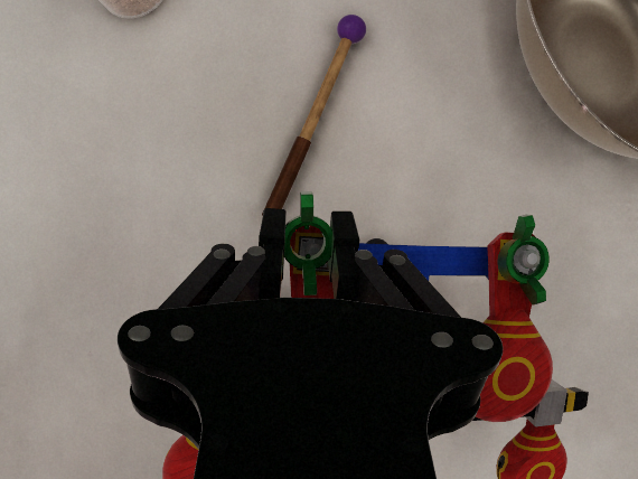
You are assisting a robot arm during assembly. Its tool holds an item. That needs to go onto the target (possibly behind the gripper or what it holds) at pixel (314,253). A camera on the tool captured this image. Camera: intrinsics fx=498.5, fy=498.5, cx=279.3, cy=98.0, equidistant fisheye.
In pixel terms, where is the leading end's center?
(306, 239)
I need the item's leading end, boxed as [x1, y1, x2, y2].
[280, 214, 332, 265]
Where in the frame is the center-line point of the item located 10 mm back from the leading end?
(307, 242)
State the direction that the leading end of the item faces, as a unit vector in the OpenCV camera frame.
[0.01, 0.18, 0.98]
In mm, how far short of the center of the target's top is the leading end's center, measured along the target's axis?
Can't tell exactly when looking along the axis: roughly 0 to 4 mm. A look from the side would settle it.
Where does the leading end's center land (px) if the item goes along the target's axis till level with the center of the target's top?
(306, 239)
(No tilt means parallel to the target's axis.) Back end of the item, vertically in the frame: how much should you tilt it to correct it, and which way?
7°, up
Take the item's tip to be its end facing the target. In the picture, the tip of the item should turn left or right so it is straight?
right
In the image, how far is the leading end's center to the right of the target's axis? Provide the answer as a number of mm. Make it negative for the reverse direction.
-2.6
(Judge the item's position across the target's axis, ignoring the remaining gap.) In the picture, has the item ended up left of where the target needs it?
Yes
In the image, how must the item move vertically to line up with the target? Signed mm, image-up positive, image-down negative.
-4.8 mm
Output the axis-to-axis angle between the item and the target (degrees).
8
